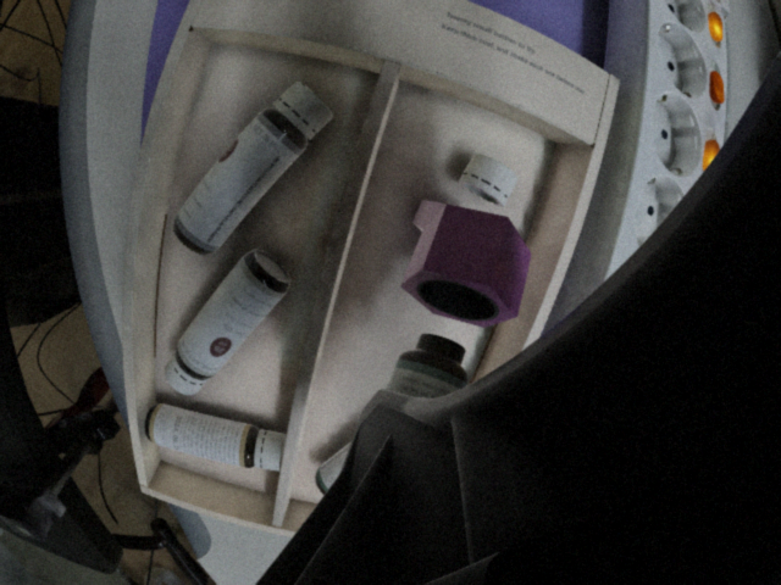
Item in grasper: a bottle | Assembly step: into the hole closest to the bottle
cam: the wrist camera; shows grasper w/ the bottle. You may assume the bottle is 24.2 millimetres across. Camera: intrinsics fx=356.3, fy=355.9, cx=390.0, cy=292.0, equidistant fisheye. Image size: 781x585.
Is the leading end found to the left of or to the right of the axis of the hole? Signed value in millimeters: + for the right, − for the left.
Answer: -0.2
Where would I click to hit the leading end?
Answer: [442, 344]
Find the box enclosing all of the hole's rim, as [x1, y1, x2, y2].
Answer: [420, 282, 495, 319]
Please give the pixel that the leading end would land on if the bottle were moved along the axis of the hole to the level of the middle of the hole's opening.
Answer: [454, 307]
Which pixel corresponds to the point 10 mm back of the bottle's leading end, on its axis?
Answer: [432, 372]
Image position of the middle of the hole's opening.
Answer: [457, 302]
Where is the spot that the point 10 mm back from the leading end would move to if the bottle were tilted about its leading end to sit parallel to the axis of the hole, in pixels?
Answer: [432, 372]
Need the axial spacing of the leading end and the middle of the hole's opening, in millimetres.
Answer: 13.4
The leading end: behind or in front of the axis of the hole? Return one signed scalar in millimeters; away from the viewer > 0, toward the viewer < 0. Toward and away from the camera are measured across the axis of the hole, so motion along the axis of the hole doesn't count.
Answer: 5.8
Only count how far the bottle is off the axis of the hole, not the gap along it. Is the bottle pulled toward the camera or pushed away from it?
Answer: pushed
